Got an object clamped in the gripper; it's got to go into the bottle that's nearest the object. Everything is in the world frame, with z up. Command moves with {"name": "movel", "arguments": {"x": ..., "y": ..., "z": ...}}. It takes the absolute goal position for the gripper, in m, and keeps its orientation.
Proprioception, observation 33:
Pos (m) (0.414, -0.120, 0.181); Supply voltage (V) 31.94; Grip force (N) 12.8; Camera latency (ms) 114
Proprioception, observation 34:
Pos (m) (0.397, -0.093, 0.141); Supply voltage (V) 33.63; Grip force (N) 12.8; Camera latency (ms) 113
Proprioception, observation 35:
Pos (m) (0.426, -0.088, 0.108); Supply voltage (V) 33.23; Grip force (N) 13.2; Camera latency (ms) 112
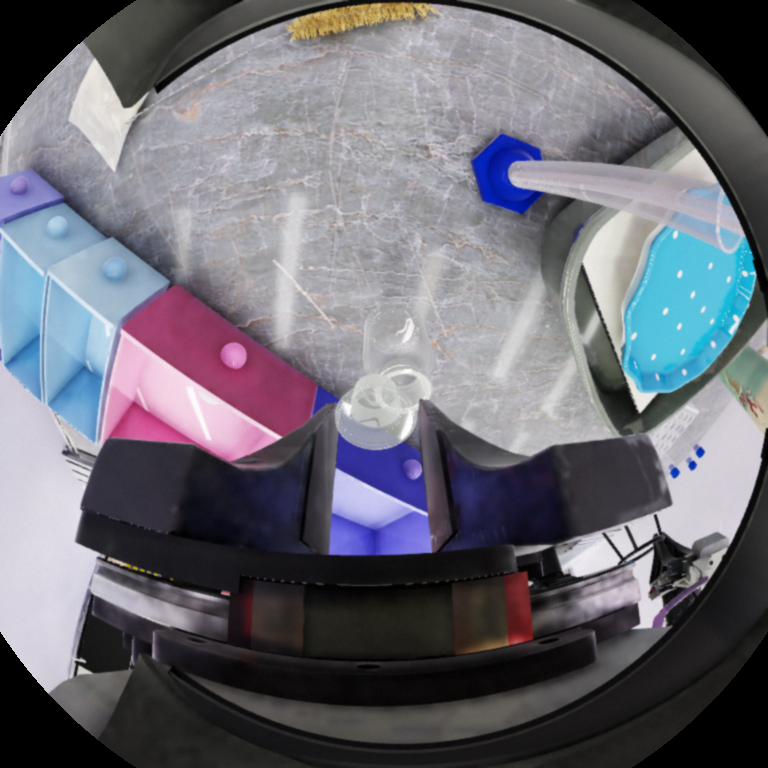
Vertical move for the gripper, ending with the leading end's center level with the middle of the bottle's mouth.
{"name": "movel", "arguments": {"x": 0.426, "y": -0.088, "z": 0.098}}
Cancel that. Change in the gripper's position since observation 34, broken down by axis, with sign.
(0.029, 0.005, -0.033)
